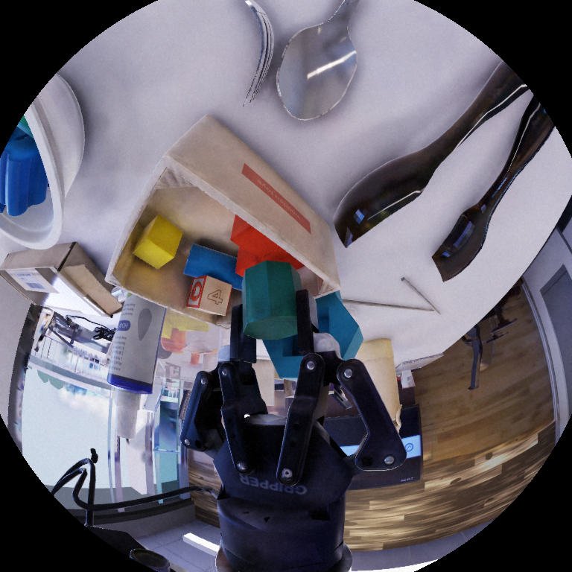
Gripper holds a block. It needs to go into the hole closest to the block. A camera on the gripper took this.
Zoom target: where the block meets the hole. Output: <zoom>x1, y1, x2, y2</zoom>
<zoom>230, 260, 370, 400</zoom>
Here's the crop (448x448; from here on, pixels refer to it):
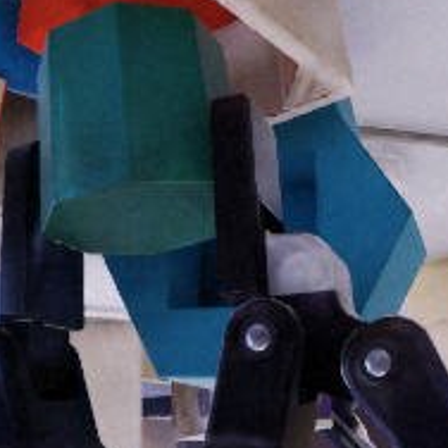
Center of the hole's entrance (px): (241, 230)
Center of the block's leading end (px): (179, 166)
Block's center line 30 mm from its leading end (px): (109, 115)
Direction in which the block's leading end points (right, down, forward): [0.45, 0.43, 0.78]
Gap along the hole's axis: 42.6 mm
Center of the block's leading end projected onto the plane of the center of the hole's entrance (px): (241, 221)
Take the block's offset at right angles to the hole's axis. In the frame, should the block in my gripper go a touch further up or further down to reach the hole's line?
down
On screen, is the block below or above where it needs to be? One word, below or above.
above
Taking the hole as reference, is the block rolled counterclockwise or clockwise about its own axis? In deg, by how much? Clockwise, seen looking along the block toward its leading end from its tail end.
Counterclockwise, 10°
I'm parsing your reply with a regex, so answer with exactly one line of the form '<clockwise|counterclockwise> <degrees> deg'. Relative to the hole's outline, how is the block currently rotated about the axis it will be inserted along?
counterclockwise 10 deg
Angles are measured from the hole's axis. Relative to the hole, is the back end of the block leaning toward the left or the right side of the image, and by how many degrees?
Toward the left side, 2 degrees
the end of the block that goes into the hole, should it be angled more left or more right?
left
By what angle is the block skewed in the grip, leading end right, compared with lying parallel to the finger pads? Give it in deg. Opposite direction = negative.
4
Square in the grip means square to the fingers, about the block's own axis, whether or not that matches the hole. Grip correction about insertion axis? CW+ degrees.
+6°
